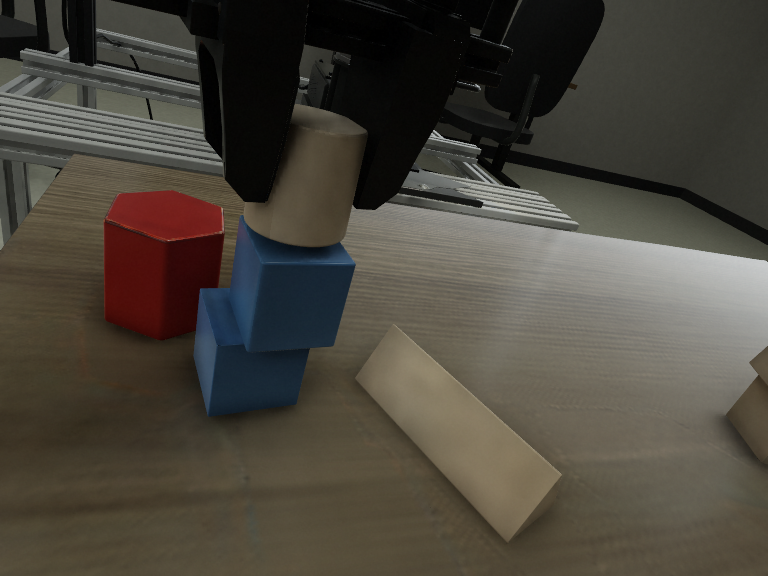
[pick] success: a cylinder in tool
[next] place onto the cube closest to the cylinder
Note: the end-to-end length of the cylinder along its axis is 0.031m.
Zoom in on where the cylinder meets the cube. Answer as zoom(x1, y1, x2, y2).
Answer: zoom(160, 80, 410, 330)
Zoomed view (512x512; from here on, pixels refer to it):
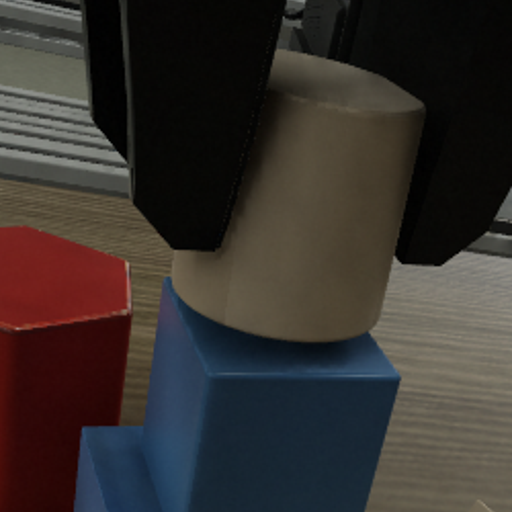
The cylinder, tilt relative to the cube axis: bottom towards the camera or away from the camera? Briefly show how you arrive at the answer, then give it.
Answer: If it were straight, the cylinder would be seen about 66° from end-on
It's seen about 67° from end-on
Its upper end leans 67 - 66 = 1° away from the camera, so its bottom points towards the camera
Answer: Towards
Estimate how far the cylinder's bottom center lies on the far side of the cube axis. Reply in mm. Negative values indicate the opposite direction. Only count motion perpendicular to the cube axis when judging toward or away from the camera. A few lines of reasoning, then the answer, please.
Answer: Bottom at [277, 297], cube at [280, 324]
Gap along the axis ≈ 3.1 mm
Pushed straight on, it lands at [273, 317]
Its miss has a component of 5.2 px away from the camera
Scale that way ≈ 3.05 px/mm
Offset = 5.2 / 3.05 = 1.7 mm
Answer: 1.7
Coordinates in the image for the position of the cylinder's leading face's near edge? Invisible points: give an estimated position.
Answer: [268, 340]
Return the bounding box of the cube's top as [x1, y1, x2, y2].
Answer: [160, 273, 406, 377]
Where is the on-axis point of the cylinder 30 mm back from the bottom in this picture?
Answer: [315, 81]
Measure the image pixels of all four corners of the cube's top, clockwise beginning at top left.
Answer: [160, 273], [337, 284], [406, 377], [207, 374]
